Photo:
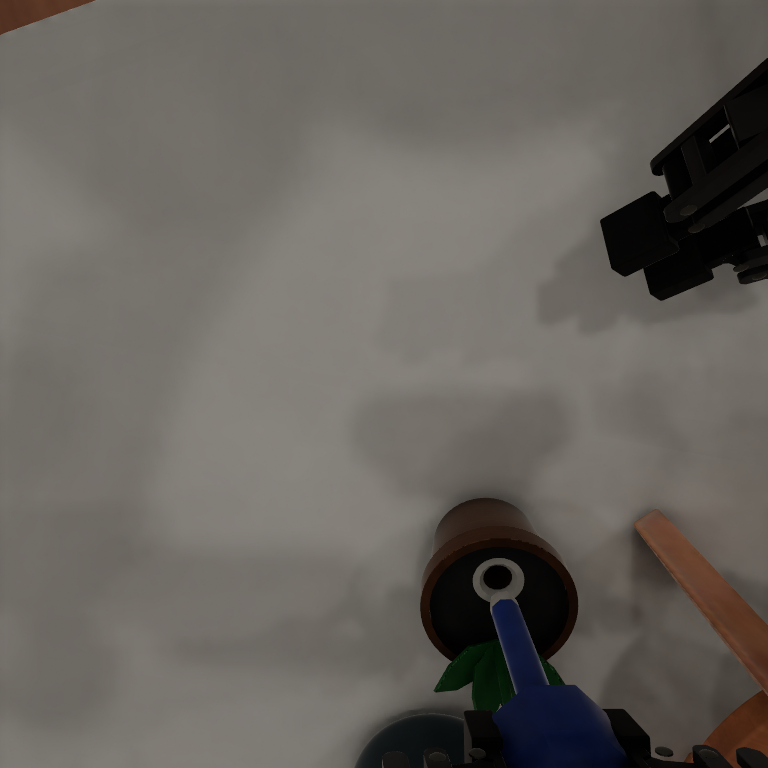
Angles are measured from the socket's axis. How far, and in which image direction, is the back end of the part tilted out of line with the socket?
4° to the right
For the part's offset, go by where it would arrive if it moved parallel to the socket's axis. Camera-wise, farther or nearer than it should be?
Nearer
